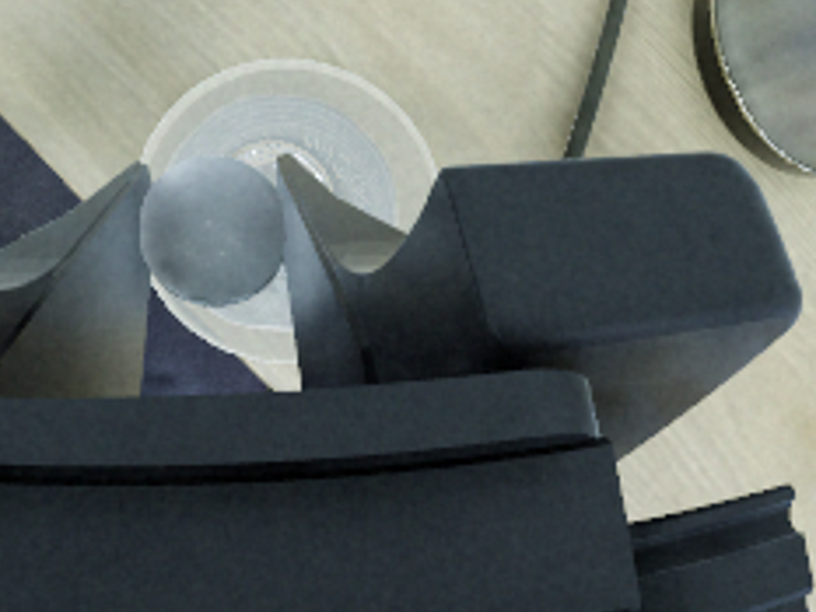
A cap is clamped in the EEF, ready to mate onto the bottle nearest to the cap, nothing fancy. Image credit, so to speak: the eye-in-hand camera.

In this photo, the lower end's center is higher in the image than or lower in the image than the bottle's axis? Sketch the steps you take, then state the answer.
Lower end at x=215, y=232, bottle at x=271, y=201
Gap along the axis ≈ 8.4 mm
Pushed straight on, it lands at x=220, y=232
Its miss has a component of 30.6 px toward the bottom of the picture
Scale that way ≈ 4.94 px/mm
Offset = 30.6 / 4.94 = 6.2 mm
=> lower
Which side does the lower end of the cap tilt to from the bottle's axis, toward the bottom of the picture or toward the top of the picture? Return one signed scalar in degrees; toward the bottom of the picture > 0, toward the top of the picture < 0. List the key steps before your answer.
Lower end at x=215, y=232
10 mm back along its center line: x=212, y=228
If it were straight, that would be at x=208, y=231
The difference has a component of 2.5 px toward the top of the picture
At about 5.58 px/mm, that's 2.5 / 5.58 = 0.4 mm
Its rear end leans asin(0.4 / 10) = 2° that way, so its lower end points toward the bottom of the picture
=> 2
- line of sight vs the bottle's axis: 4°
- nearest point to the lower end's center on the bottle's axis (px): x=269, y=199
